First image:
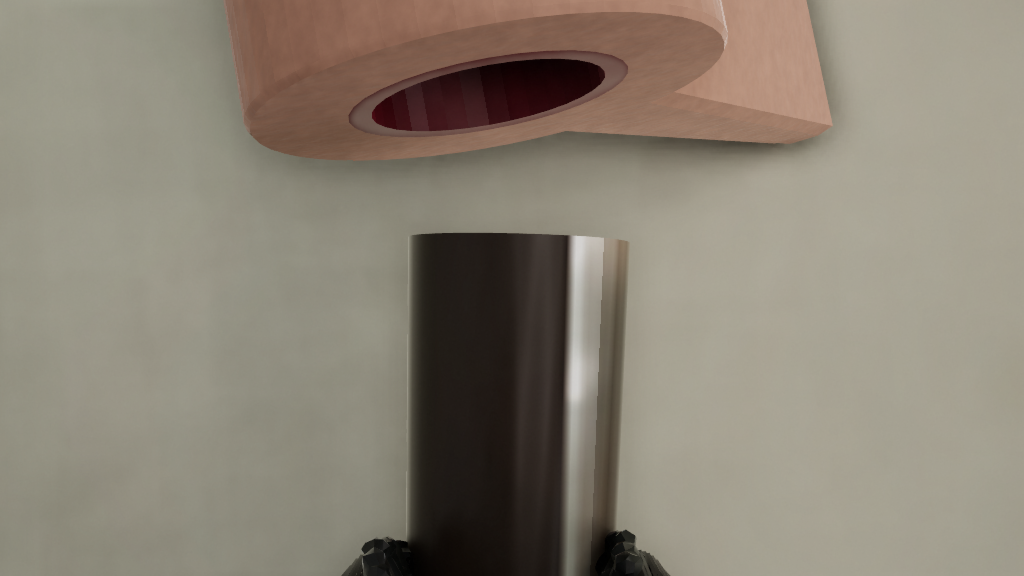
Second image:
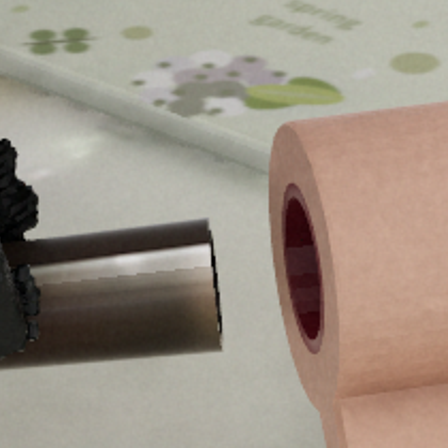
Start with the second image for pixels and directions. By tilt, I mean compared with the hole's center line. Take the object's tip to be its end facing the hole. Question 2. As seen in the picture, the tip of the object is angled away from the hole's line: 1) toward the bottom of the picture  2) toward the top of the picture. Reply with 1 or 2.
1
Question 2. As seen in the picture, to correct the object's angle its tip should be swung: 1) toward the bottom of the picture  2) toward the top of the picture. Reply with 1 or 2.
2
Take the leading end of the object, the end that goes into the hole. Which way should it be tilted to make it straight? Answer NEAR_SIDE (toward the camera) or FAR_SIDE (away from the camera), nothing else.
FAR_SIDE
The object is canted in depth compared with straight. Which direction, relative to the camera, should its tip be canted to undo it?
Away from the camera
